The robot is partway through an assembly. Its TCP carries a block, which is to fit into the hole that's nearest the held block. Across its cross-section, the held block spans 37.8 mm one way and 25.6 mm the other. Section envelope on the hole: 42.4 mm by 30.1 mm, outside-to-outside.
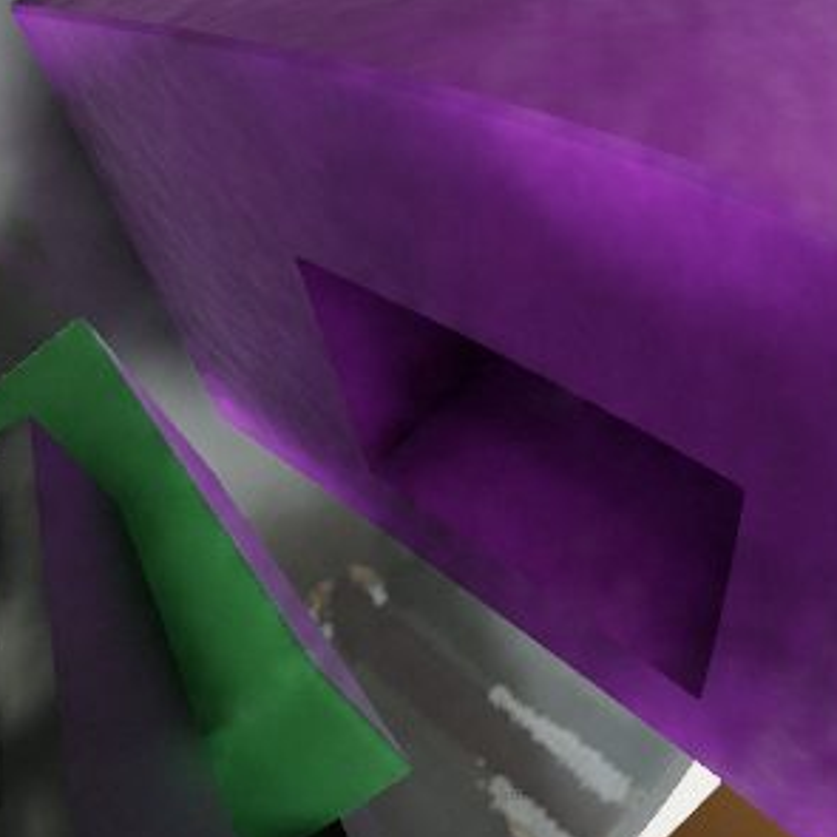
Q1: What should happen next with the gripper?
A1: Swing the block's tail end 7° toward the bottom of the picture and 14° to the near side, pivoting on its leading end. Twist it 2° counterclockwise, as seen from its tail end. Move the block 11 mm toward the bottom of the picture. Then push it straight in.

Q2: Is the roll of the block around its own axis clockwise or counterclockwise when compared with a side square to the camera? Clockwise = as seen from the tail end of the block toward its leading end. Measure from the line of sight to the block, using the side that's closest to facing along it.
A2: Counterclockwise

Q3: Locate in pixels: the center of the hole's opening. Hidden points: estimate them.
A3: (509, 478)

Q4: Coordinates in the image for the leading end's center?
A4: (247, 538)

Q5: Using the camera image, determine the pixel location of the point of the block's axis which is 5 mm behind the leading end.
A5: (196, 576)

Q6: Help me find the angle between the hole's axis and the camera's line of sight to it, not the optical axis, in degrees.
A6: 65°

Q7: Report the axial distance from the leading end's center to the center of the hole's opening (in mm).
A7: 19 mm

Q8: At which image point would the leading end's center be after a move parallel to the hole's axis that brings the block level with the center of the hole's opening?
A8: (414, 383)
